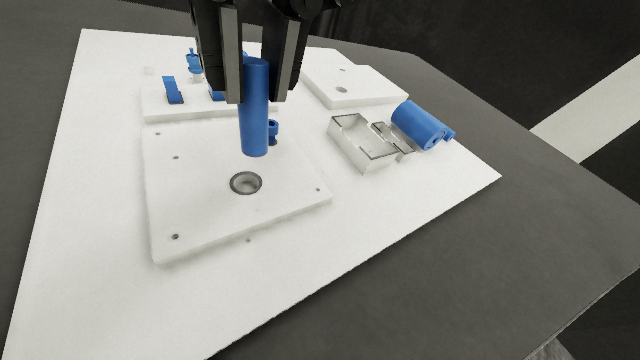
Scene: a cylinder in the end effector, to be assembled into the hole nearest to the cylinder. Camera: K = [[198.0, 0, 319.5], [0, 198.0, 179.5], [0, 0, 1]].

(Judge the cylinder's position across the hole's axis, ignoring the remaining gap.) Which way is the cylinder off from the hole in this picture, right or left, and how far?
Right, 6.3 mm

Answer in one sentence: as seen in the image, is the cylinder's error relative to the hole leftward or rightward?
Its error is rightward.

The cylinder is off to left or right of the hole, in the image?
Right

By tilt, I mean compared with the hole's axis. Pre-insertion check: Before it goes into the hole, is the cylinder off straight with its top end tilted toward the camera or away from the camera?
Its top end is tilted 8° away from the camera.

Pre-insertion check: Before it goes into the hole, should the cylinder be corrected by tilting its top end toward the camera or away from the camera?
Its top end should be tilted 8° toward the camera.

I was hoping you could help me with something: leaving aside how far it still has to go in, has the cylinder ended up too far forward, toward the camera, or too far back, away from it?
back
